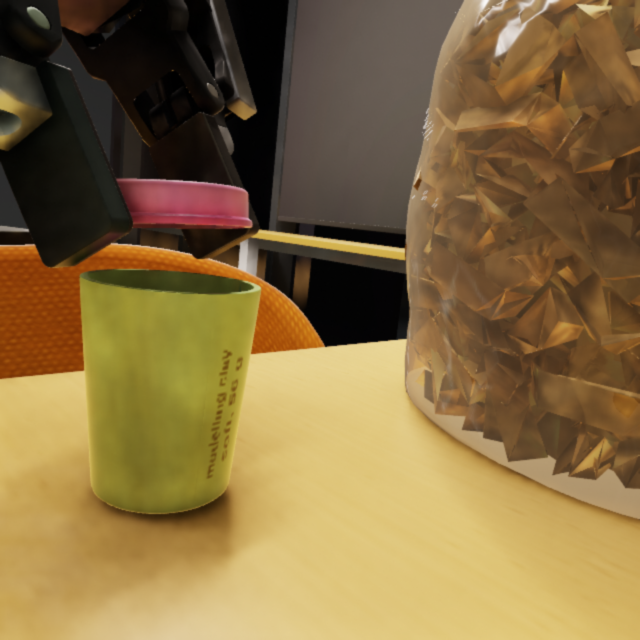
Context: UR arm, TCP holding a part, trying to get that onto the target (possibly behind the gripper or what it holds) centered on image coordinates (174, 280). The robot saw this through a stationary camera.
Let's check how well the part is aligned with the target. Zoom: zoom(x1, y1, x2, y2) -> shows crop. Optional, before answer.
zoom(0, 80, 360, 440)
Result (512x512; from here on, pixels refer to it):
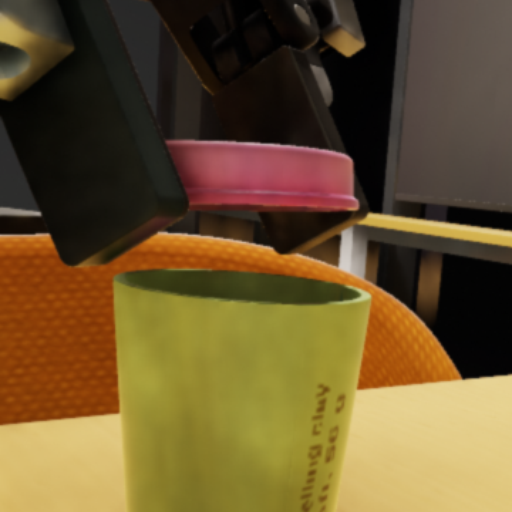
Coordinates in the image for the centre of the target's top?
(247, 284)
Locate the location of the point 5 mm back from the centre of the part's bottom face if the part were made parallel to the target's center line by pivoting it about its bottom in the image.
(224, 179)
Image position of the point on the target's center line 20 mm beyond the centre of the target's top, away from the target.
(254, 172)
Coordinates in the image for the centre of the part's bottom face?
(222, 207)
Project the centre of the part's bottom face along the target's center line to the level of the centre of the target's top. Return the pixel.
(219, 279)
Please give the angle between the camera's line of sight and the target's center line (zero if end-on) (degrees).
83
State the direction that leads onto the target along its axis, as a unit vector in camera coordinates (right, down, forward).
[-0.10, 0.98, 0.17]
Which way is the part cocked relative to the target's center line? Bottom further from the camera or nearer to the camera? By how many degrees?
3° nearer
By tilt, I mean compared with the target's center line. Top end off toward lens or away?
away
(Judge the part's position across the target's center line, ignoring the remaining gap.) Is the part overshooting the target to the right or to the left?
left
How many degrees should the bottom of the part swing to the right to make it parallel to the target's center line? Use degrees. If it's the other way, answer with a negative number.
-5
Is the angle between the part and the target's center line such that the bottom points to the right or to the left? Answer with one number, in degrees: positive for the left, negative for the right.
-5
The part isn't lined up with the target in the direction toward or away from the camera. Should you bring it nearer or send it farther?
Nearer
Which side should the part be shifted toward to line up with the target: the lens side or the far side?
the lens side
